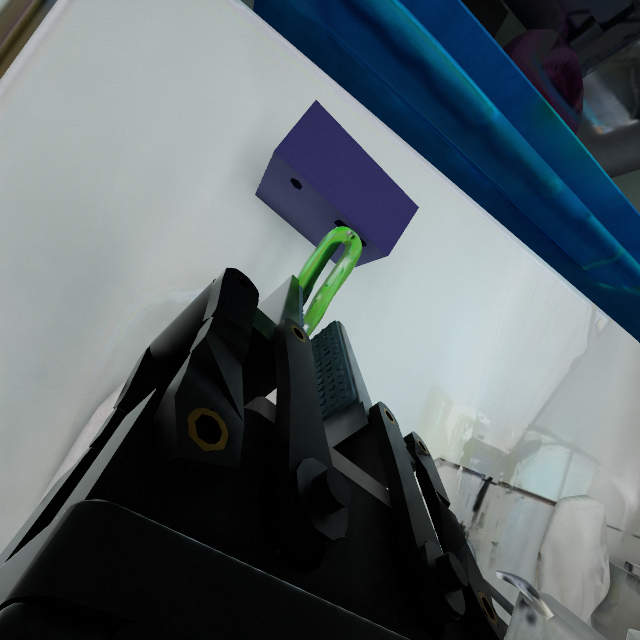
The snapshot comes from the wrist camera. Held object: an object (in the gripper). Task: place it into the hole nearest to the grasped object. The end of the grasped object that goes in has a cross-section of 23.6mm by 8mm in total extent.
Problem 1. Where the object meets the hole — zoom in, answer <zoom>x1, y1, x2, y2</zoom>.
<zoom>260, 120, 450, 310</zoom>
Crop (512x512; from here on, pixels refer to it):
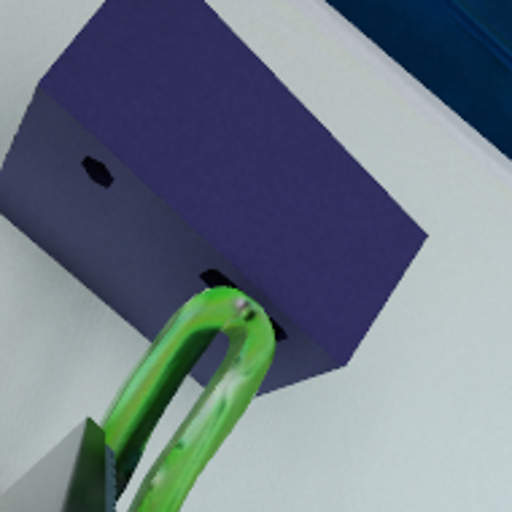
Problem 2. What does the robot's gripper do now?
Swing the object's tail end 3° away from the camera, pivoting on its leading end. Turn it 4° clockwise, as seen from its tail end. Shift the object 12.7 mm away from the camera. Then slide it straight in.
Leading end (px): [246, 304]
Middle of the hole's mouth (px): [244, 306]
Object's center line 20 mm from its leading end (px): [199, 375]
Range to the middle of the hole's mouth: 19.6 cm
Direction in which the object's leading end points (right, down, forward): [0.51, -0.82, 0.27]
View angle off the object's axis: 58°
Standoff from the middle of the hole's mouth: 6.3 mm
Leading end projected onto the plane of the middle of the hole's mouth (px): [261, 281]
